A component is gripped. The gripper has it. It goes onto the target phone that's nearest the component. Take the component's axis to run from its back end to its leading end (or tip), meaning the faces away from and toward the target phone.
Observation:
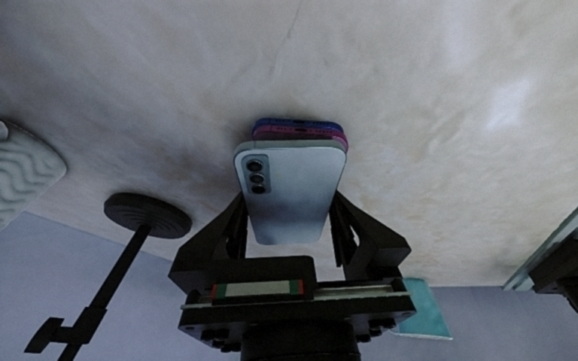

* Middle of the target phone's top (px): [295, 194]
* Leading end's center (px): [288, 205]
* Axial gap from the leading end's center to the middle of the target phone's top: 17 mm
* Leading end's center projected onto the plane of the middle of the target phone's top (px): [290, 189]
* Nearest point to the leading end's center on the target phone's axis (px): [294, 209]
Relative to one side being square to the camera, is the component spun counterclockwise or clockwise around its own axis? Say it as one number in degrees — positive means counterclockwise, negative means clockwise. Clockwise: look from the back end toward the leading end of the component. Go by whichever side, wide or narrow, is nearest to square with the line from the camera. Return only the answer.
-3
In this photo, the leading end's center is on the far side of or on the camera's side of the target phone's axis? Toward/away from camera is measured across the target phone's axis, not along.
Camera's side
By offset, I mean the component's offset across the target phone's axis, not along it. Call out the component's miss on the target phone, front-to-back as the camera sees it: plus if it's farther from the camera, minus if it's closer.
-8 mm
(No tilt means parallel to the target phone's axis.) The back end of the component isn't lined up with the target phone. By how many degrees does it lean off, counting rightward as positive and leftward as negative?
+8°
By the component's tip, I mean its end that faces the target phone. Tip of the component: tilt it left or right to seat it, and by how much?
Right by 8°
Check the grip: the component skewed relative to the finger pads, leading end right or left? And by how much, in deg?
0°
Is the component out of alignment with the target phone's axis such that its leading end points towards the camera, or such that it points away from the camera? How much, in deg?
1° away
